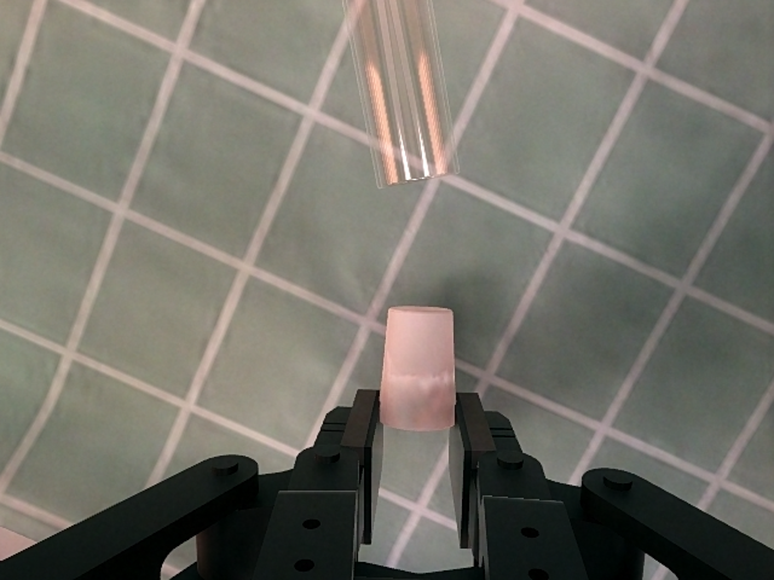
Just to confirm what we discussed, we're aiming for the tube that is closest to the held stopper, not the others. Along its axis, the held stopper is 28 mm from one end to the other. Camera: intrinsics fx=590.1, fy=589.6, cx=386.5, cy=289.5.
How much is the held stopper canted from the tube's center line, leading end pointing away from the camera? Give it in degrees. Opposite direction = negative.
9
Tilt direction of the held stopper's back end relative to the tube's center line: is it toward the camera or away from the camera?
toward
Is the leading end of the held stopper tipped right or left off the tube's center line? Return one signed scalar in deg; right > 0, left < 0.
12
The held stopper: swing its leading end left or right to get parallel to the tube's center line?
left
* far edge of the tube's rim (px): (417, 180)
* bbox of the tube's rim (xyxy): [381, 173, 456, 187]
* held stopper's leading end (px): (420, 308)
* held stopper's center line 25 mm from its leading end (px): (417, 408)
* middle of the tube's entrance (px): (418, 180)
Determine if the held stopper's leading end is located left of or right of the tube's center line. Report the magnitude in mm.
left, 5 mm
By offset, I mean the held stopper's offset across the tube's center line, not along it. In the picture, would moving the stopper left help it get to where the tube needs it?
No
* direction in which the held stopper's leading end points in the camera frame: [0.03, -1.00, -0.04]
